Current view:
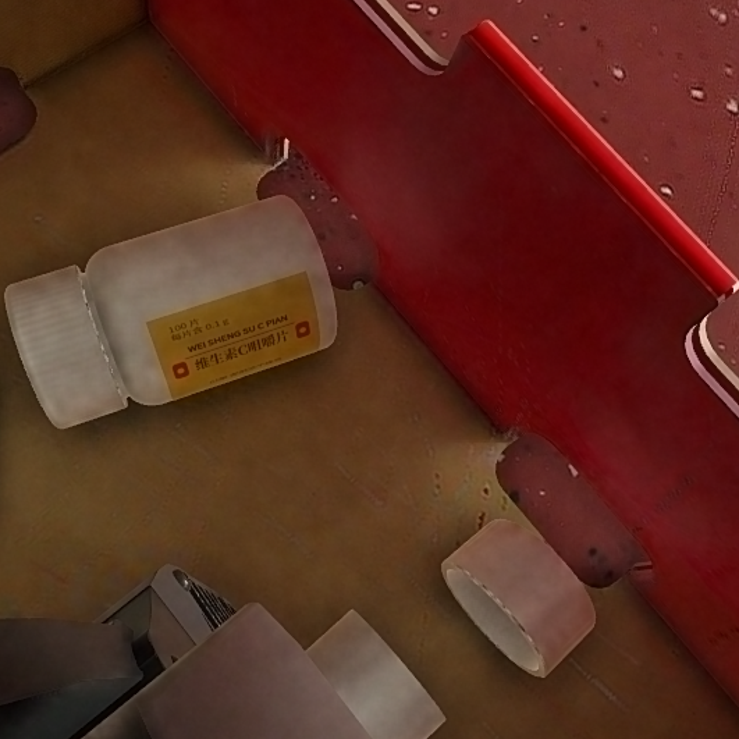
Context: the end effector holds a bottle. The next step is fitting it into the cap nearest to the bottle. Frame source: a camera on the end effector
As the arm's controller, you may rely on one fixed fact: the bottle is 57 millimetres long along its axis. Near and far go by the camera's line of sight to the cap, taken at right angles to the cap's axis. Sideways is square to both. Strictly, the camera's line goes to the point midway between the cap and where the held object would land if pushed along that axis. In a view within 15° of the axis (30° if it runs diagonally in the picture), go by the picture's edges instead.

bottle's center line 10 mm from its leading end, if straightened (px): [357, 699]
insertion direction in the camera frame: [0.77, -0.59, 0.25]
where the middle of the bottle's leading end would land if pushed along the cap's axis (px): [482, 586]
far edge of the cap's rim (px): [480, 627]

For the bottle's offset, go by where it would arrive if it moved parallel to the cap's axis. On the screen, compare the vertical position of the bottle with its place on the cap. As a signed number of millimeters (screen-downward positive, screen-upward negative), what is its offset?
-5.8 mm

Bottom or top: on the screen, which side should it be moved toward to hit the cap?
bottom
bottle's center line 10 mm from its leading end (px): [357, 700]
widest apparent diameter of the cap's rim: 134 px
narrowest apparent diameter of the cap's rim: 28 px
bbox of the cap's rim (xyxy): [446, 569, 538, 670]

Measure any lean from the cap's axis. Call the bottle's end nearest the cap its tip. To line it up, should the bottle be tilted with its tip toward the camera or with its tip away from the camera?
Tilt it 2.9° with its tip away from the camera.

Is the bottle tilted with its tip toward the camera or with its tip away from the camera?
It's tilted 2.9° with its tip toward the camera.
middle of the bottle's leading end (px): [397, 663]
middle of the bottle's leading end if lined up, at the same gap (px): [411, 692]
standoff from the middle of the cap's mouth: 22.4 mm

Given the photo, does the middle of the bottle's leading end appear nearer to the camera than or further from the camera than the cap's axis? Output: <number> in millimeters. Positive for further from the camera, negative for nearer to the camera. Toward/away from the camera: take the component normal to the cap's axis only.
-14.1

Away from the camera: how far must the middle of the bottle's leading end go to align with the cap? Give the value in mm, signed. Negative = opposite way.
14.1
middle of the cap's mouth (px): [490, 619]
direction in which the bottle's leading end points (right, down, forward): [0.76, -0.62, 0.20]
